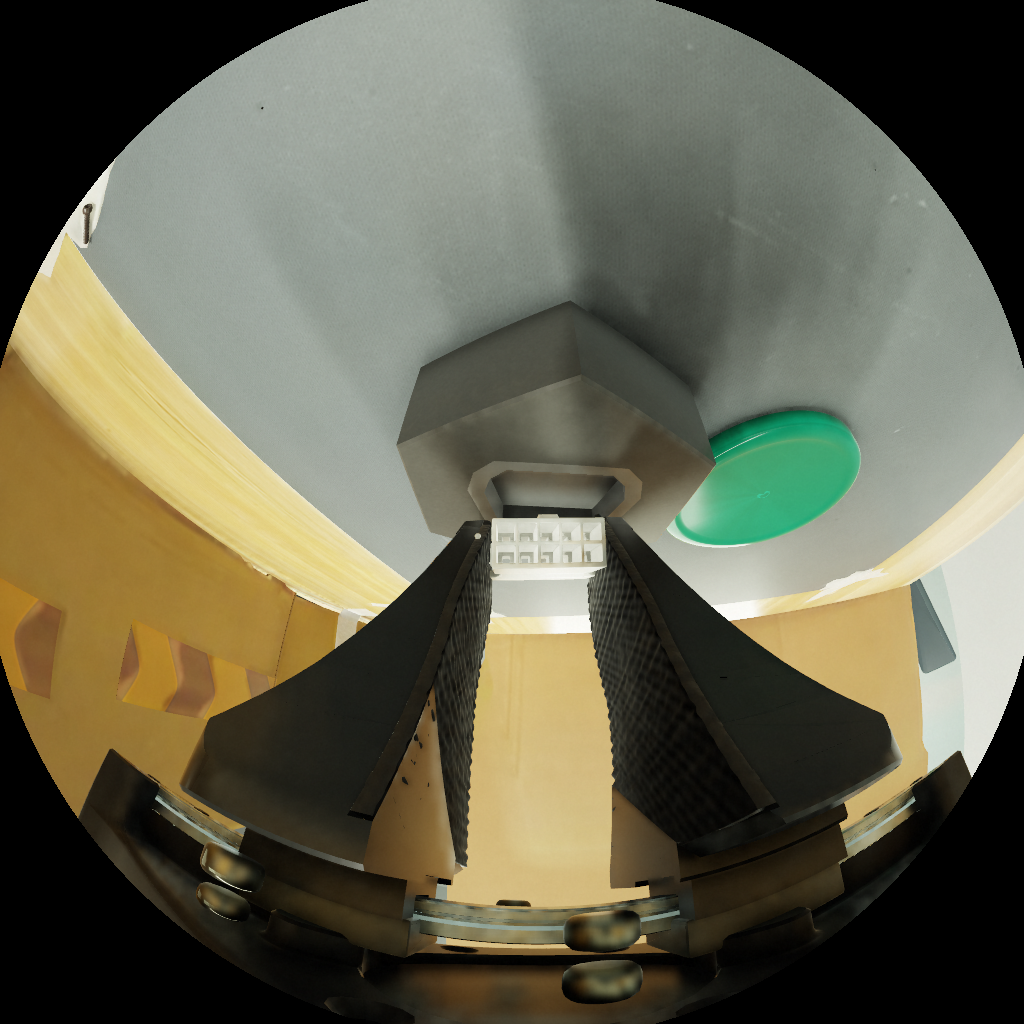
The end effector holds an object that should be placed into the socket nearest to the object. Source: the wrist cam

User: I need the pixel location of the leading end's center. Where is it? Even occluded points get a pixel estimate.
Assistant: (543, 524)

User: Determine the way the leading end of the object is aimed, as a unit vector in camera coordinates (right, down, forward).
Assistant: [-0.01, -0.97, 0.24]

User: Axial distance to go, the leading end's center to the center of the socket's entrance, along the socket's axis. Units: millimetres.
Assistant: 8.8 mm

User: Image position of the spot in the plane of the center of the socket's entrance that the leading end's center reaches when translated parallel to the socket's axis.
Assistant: (543, 491)

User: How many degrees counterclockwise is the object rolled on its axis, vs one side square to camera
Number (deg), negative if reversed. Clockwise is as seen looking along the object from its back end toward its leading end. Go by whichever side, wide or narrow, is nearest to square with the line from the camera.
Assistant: -6

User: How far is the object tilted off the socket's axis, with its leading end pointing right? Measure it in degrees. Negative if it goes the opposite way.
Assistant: -1

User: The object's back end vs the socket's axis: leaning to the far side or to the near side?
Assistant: Far side

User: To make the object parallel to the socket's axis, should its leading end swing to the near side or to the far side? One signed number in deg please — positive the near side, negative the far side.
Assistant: -15

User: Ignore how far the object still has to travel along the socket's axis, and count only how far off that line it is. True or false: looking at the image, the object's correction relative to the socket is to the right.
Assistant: True

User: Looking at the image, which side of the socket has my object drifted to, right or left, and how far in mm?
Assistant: Left, 2.6 mm

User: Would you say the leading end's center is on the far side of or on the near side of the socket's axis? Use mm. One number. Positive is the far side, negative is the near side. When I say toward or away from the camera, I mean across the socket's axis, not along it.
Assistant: -5.9

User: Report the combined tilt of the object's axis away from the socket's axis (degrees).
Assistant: 16
